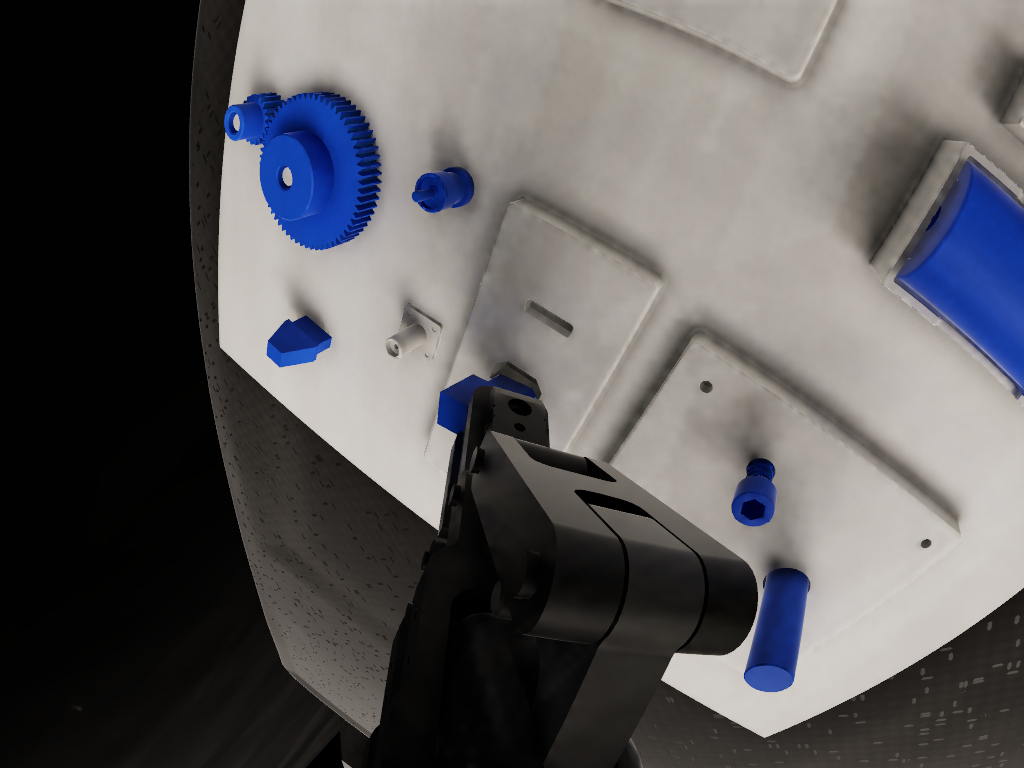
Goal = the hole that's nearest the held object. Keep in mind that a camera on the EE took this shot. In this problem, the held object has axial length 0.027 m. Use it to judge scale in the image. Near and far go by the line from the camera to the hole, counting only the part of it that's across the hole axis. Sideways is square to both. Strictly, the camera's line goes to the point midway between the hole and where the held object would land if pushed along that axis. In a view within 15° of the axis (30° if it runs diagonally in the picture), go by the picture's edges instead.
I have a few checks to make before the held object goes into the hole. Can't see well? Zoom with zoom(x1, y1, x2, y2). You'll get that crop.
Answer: zoom(460, 340, 580, 460)
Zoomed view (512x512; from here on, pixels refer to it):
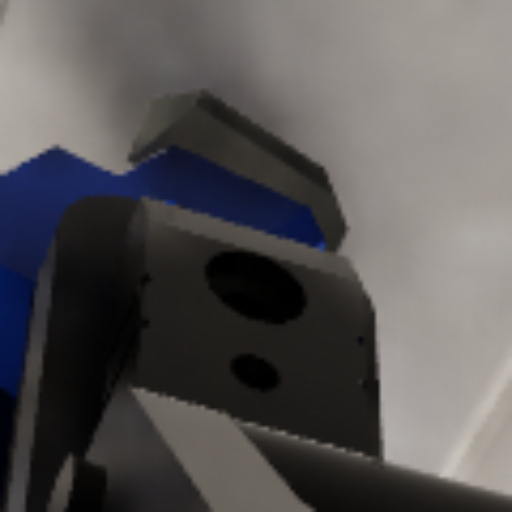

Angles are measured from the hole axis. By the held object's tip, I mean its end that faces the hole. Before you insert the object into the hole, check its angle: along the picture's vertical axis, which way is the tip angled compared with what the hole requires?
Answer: Down

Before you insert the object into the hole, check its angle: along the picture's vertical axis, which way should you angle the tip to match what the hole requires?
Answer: Up

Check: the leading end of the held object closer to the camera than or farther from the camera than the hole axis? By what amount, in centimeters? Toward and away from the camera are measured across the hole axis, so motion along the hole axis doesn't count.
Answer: 0.21 cm farther

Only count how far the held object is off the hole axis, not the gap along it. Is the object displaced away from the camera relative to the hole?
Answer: Yes
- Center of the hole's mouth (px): (241, 178)
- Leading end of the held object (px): (232, 217)
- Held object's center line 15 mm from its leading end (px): (120, 288)
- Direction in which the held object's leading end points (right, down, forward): [0.55, -0.34, 0.77]
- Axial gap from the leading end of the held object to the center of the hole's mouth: 0.15 cm
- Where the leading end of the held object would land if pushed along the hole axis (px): (241, 209)
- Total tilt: 7°
